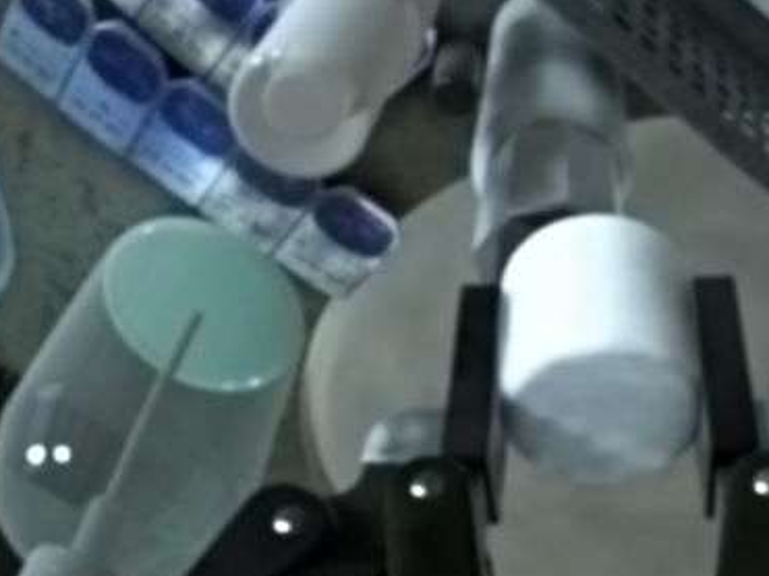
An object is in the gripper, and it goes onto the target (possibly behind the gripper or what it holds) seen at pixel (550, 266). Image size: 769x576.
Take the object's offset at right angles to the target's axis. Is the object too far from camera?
Yes

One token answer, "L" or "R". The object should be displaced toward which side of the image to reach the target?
L

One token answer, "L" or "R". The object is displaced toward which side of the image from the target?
R

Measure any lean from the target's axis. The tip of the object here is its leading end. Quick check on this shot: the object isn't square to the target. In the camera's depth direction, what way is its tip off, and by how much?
Toward the camera, 3°
